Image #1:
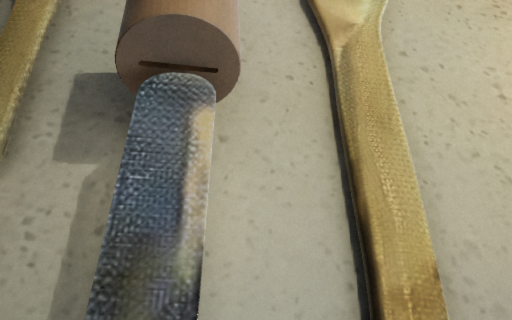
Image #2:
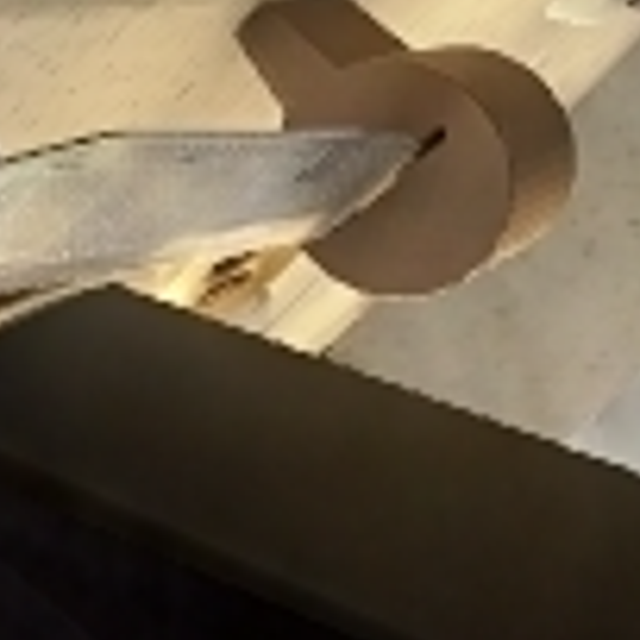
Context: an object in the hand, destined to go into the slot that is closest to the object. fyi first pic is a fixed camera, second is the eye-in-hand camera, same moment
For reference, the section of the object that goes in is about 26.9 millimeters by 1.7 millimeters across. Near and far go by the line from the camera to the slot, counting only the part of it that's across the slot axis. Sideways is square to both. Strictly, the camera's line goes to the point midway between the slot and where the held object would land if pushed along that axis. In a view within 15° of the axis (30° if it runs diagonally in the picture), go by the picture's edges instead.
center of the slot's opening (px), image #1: [178, 67]
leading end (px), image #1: [178, 73]
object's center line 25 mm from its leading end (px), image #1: [172, 127]
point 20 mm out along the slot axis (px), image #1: [175, 106]
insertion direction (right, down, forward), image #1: [-0.04, -0.76, 0.65]
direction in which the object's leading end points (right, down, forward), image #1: [-0.01, -0.78, 0.62]
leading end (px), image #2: [379, 181]
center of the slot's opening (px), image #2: [387, 179]
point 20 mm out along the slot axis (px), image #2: [349, 192]
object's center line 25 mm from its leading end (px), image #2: [328, 191]
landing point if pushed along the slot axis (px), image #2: [385, 179]
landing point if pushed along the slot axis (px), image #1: [179, 67]

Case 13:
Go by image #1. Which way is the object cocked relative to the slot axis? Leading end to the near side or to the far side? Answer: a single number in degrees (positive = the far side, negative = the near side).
-3

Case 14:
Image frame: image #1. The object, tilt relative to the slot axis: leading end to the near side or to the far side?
near side

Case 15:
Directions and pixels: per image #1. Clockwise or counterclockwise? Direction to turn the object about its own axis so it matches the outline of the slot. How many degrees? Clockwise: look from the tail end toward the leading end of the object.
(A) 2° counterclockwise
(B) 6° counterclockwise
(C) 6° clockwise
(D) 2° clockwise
C
